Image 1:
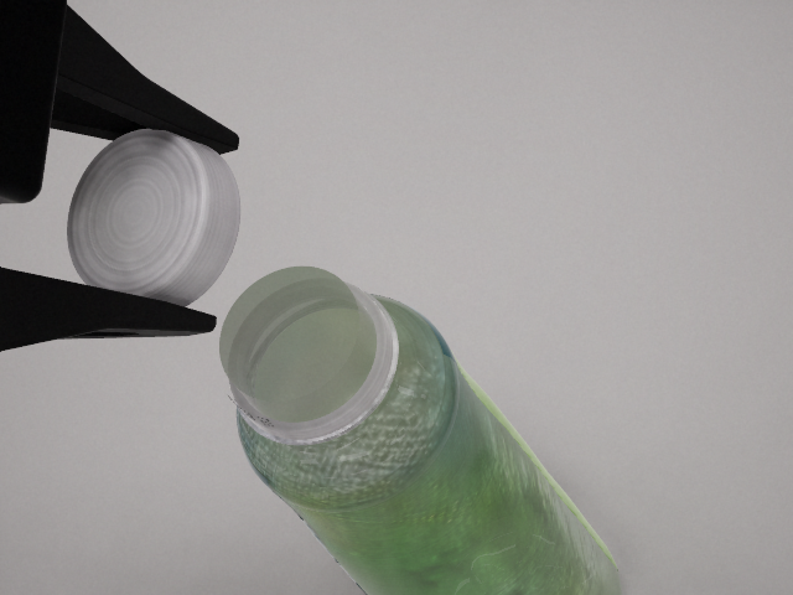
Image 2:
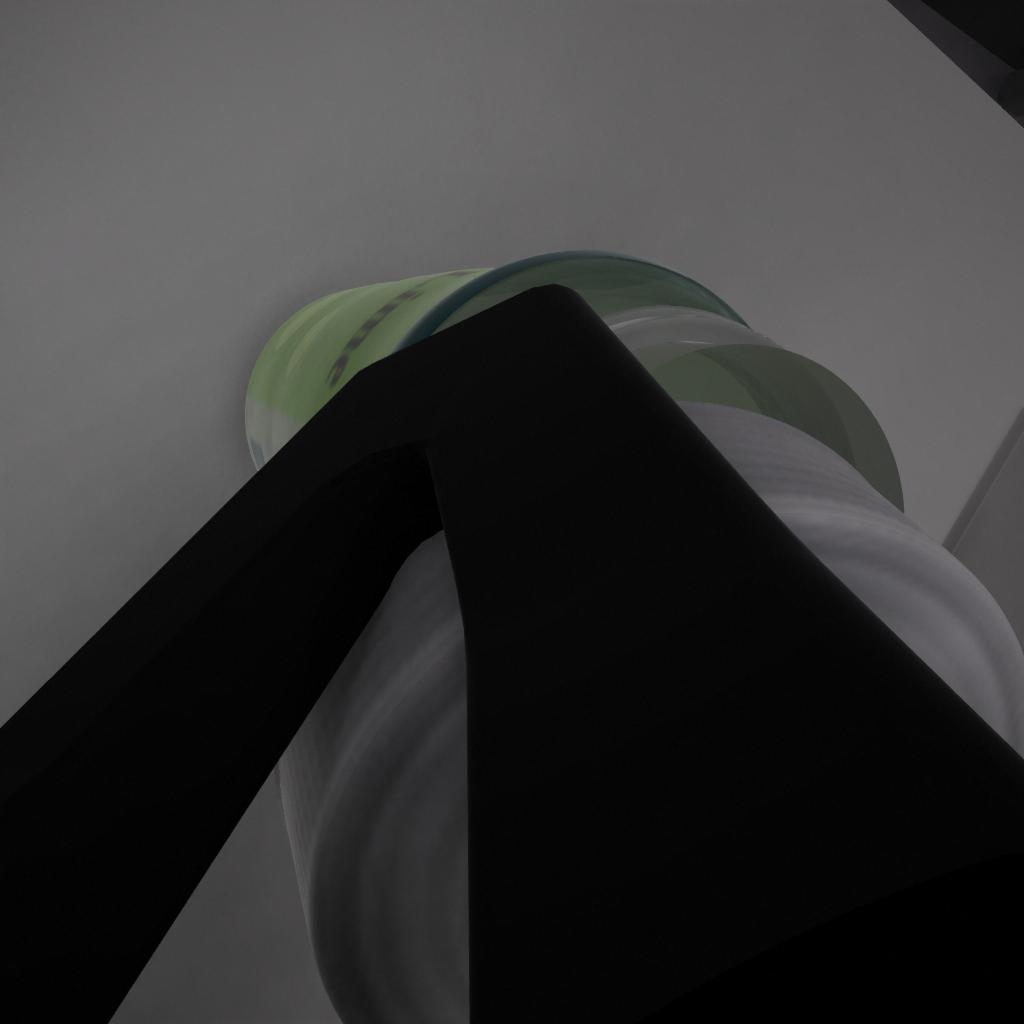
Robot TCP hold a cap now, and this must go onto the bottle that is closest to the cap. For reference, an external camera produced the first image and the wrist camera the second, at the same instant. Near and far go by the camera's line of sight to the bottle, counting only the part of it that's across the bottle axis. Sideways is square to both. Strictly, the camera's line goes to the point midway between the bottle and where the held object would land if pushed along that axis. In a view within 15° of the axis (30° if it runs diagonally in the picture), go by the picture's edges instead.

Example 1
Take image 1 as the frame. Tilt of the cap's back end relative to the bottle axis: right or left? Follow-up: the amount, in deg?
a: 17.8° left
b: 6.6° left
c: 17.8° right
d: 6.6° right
a
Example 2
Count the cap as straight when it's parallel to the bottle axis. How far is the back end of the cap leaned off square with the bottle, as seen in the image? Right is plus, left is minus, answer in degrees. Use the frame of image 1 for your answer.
-17.8°
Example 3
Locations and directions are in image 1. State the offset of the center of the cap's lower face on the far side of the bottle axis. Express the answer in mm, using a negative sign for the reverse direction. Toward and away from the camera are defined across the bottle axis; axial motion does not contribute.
23.2
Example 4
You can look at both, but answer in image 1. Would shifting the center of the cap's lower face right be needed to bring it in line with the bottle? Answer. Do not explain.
yes
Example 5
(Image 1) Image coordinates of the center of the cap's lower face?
x=169, y=227
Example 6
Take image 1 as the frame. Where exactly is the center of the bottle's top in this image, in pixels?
x=288, y=333
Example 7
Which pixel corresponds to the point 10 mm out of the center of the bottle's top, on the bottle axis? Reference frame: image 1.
x=272, y=313
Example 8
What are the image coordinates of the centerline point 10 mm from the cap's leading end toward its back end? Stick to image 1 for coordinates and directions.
x=141, y=216
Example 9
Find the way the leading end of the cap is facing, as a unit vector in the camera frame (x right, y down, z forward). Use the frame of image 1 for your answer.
[0.56, 0.23, 0.80]
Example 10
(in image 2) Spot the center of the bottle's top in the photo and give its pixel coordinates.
x=736, y=541
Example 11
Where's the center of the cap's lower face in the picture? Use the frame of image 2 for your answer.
x=614, y=715
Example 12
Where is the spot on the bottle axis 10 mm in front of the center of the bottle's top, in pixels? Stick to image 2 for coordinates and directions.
x=796, y=561
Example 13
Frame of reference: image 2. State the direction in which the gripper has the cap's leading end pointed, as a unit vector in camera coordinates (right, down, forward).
[-0.27, -0.44, 0.86]
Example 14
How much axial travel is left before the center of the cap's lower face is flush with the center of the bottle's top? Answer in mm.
28.7 mm
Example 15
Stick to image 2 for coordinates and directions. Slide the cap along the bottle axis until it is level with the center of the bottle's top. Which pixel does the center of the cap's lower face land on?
x=483, y=610
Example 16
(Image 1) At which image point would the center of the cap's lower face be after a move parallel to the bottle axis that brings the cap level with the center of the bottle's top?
x=219, y=284
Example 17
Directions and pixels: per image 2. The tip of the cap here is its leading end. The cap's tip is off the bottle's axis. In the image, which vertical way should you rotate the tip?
Down
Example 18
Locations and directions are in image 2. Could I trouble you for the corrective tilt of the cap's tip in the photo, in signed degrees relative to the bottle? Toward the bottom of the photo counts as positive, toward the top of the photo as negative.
+15.9°
